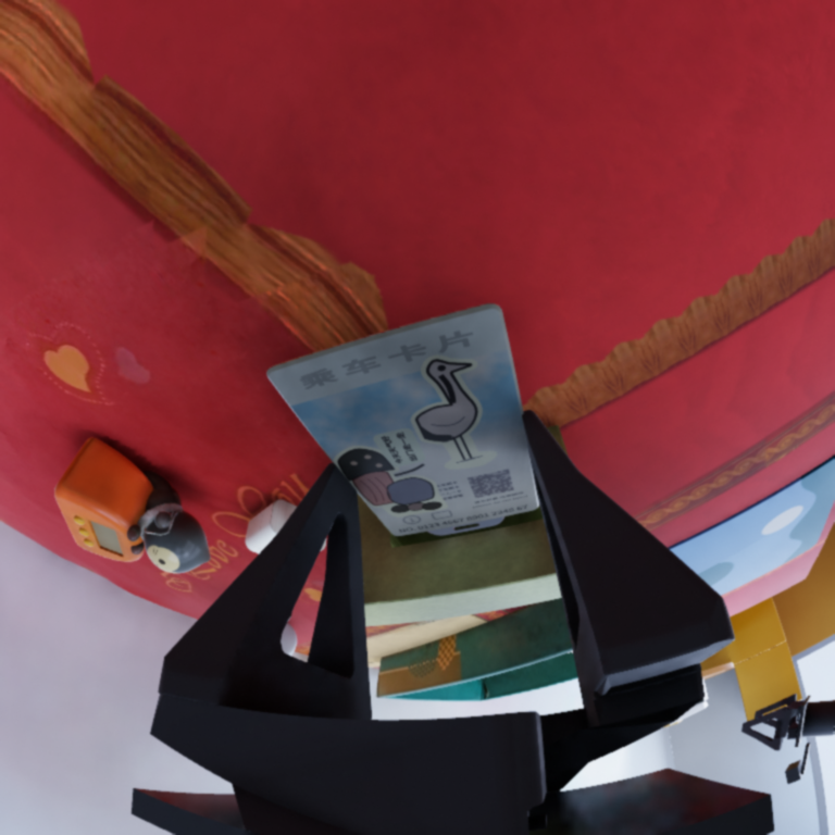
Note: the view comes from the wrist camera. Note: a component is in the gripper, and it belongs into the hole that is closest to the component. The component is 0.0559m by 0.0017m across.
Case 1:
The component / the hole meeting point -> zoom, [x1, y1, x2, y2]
[310, 260, 630, 580]
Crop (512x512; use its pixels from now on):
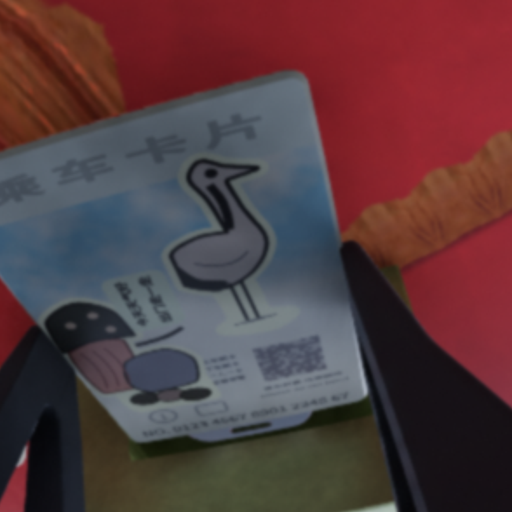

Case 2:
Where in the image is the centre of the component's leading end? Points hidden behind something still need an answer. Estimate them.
(254, 432)

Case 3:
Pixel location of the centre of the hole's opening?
(249, 426)

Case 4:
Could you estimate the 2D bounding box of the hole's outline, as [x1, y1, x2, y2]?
[128, 386, 379, 461]

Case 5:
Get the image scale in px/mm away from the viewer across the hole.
3.6

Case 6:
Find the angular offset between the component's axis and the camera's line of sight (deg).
28

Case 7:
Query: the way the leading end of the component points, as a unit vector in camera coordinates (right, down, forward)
[0.30, 0.63, 0.71]

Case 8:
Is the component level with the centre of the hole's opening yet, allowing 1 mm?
yes

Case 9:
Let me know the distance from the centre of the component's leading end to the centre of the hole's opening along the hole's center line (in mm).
0

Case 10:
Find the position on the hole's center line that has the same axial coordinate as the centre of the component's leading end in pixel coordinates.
(249, 425)

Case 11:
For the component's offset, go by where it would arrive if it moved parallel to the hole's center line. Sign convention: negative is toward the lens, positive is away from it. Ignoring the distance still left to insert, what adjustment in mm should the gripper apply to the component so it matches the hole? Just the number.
2

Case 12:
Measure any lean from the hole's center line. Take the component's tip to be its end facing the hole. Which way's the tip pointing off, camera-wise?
Away from the camera.

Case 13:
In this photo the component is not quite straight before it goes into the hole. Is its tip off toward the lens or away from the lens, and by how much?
Away from the lens, 2°

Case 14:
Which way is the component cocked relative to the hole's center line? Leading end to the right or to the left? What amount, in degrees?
1° right
